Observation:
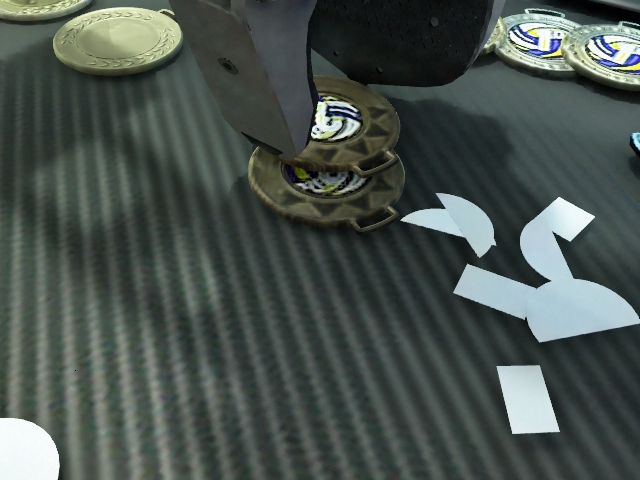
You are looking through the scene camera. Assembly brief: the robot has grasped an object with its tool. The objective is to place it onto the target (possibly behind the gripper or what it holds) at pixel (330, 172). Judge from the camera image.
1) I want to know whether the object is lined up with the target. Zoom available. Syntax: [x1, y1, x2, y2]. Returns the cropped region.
[220, 70, 510, 360]
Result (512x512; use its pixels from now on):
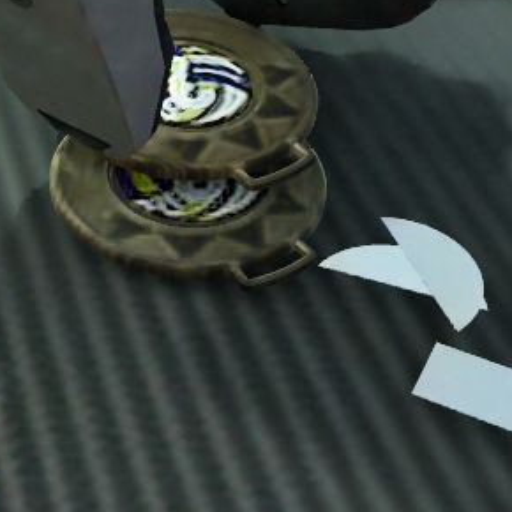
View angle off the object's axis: 53°

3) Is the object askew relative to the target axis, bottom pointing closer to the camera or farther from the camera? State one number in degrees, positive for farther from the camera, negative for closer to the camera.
1
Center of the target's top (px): (195, 180)
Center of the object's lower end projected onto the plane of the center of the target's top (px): (190, 119)
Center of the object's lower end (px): (191, 101)

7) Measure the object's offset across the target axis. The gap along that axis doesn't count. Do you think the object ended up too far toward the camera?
No

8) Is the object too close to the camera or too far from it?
Too far
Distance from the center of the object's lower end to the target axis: 13.6 mm
